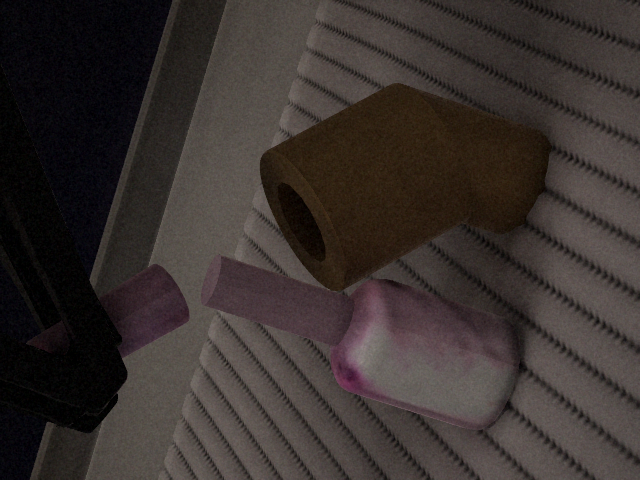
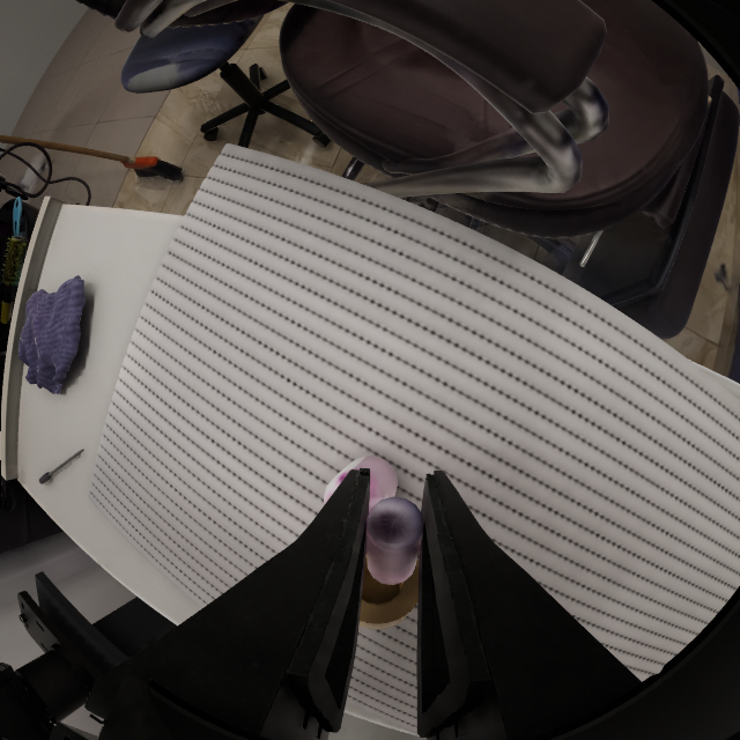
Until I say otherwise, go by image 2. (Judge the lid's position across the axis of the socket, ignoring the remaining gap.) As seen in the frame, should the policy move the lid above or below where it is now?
Above
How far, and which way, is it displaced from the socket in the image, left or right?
4 mm right
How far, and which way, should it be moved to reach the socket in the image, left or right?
4 mm left
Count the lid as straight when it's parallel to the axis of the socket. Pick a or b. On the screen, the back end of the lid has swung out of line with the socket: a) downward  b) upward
b
